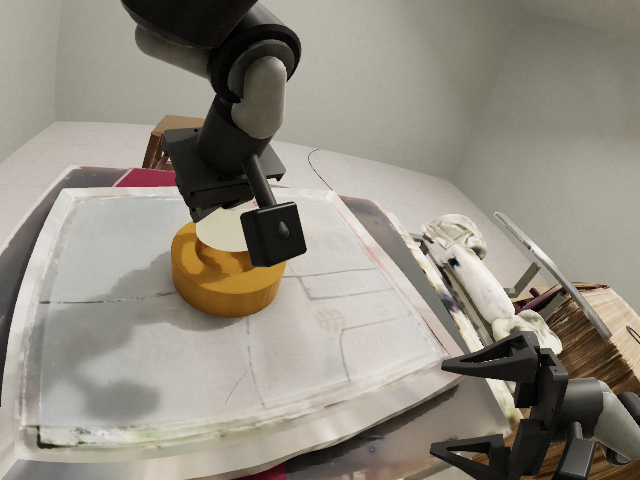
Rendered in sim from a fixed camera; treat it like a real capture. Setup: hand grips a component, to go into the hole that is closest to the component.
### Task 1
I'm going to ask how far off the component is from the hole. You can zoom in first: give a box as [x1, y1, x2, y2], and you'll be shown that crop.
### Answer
[140, 150, 280, 290]
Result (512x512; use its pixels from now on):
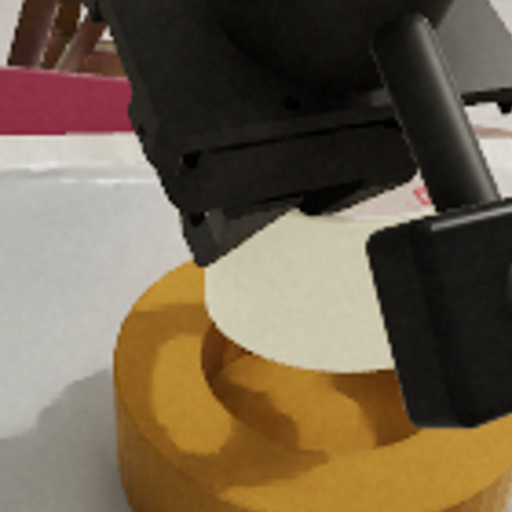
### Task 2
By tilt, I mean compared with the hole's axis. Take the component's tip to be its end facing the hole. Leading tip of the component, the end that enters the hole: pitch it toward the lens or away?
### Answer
Away
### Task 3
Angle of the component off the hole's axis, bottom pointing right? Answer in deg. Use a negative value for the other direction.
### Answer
4.1
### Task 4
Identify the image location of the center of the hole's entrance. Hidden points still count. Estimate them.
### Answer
(327, 359)
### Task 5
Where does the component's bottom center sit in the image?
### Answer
(336, 297)
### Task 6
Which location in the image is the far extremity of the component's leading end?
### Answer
(346, 237)
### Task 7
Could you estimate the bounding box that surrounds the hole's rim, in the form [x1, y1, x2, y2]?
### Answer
[200, 282, 453, 452]
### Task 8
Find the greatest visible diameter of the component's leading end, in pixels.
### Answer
261 px
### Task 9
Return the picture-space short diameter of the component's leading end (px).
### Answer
135 px
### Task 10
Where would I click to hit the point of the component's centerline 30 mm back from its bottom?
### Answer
(342, 213)
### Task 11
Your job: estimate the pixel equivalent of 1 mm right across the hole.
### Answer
2.9
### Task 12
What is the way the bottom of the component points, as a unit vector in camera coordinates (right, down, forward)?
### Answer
[-0.20, 0.85, 0.49]
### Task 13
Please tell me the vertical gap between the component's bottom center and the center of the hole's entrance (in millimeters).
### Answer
26.2 mm
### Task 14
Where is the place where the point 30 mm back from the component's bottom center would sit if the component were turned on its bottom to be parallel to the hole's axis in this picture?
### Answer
(348, 220)
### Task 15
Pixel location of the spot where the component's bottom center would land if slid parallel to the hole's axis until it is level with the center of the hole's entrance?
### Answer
(328, 359)
